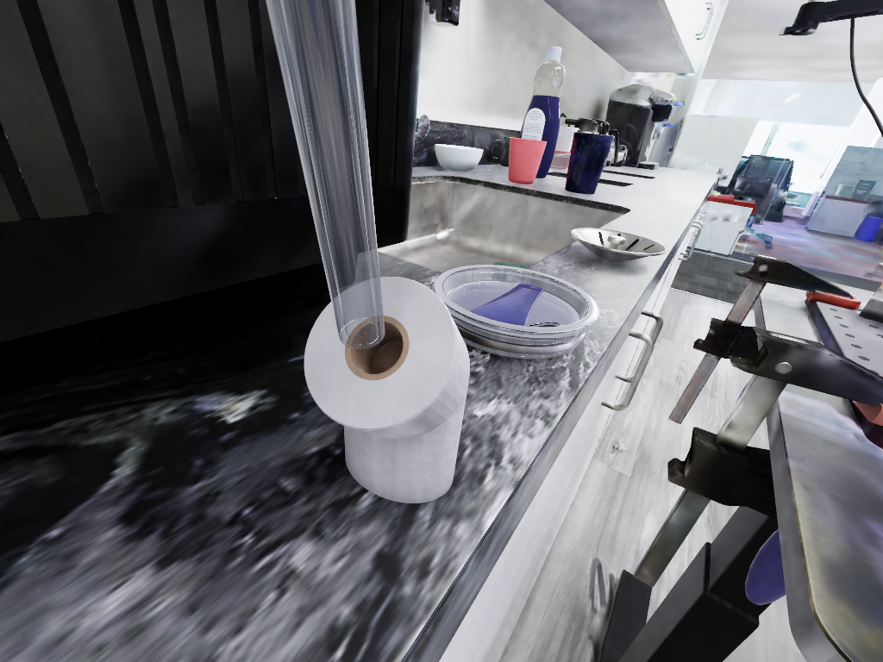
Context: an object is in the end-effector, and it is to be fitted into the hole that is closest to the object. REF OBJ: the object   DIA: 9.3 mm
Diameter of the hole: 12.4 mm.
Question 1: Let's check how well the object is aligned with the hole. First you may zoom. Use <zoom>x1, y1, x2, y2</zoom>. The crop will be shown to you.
<zoom>180, 190, 410, 420</zoom>
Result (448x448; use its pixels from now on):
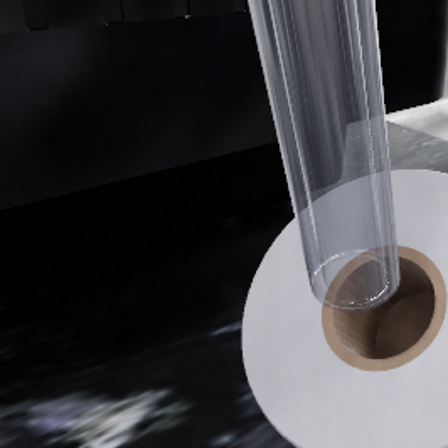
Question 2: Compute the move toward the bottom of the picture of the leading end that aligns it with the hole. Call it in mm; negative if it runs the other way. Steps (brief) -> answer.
Leading end at (355, 279), hole at (383, 306)
Gap along the axis ≈ 7.2 mm
Pushed straight in, it lands at (381, 301)
Its miss has a component of 5.4 px toward the top of the picture
Scale that way ≈ 8.27 px/mm
Offset = 5.4 / 8.27 = 0.7 mm
Answer: 0.7
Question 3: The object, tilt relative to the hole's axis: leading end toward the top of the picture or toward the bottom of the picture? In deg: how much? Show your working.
Leading end at (355, 279)
20 mm back along its center line: (330, 118)
If it were straight, that would be at (253, 193)
The difference has a component of 82.8 px toward the top of the picture
At about 10.52 px/mm, that's 82.8 / 10.52 = 7.9 mm
Its tail end leans asin(7.9 / 20) = 23° that way, so its leading end points toward the bottom of the picture
Answer: down, 23°
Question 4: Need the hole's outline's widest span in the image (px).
110 px
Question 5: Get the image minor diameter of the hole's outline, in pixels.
95 px
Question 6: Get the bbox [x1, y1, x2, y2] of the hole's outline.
[332, 256, 435, 359]
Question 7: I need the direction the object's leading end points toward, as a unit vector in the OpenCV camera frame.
[-0.04, 0.70, 0.71]
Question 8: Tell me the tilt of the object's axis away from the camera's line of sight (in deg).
45°
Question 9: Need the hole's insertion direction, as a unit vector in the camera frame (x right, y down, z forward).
[0.22, 0.35, 0.91]
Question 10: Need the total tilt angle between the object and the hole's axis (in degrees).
28°
